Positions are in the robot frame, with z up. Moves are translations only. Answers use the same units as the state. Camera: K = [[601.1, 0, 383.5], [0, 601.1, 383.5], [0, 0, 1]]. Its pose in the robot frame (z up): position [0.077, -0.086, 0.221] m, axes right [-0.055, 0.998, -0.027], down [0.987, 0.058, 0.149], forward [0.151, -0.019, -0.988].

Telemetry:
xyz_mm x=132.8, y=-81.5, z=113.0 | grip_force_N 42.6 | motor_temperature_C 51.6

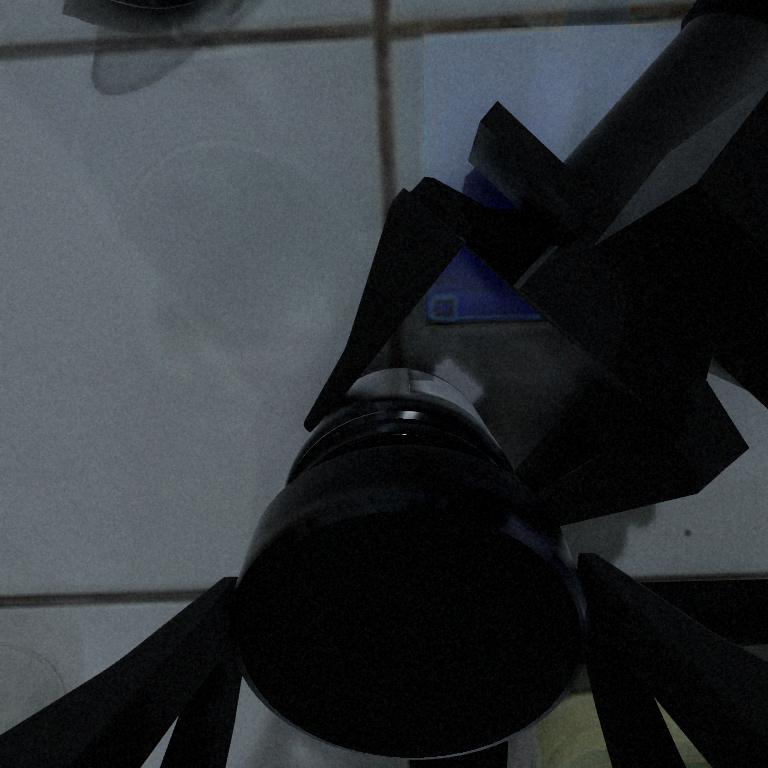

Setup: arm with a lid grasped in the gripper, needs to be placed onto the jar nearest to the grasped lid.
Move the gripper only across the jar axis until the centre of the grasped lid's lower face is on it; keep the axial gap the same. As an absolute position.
x=133.7, y=-82.7, z=113.0
